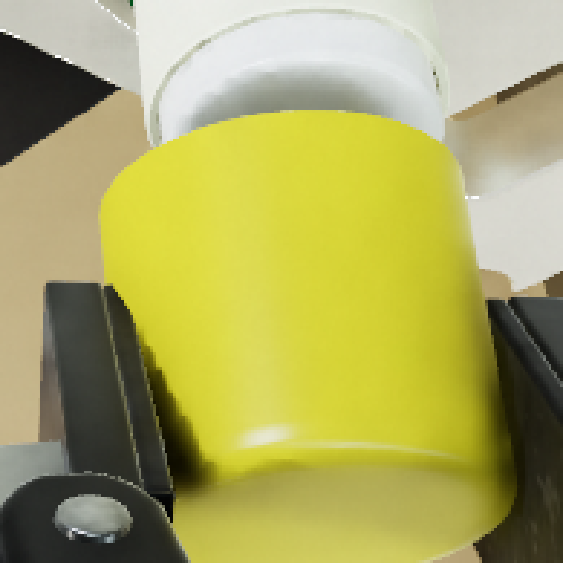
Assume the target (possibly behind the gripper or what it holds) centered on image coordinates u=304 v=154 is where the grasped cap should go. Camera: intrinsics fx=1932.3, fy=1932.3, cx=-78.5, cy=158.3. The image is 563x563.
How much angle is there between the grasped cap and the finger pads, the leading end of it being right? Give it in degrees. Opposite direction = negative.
-2
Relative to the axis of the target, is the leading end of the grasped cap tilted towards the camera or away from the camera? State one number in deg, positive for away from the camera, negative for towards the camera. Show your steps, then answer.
If it were straight, the grasped cap would be seen about 51° from end-on
It's seen about 61° from end-on
Its back end leans 61 - 51 = 10° away from the camera, so its leading end points towards the camera
Final answer: -10
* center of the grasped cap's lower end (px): [278, 203]
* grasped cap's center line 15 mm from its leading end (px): [299, 360]
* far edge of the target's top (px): [316, 240]
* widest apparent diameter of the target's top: 282 px
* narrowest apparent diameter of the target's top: 179 px
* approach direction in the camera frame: [0.01, -0.75, 0.66]
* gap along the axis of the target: 4.9 mm
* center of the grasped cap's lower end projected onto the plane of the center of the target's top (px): [272, 161]
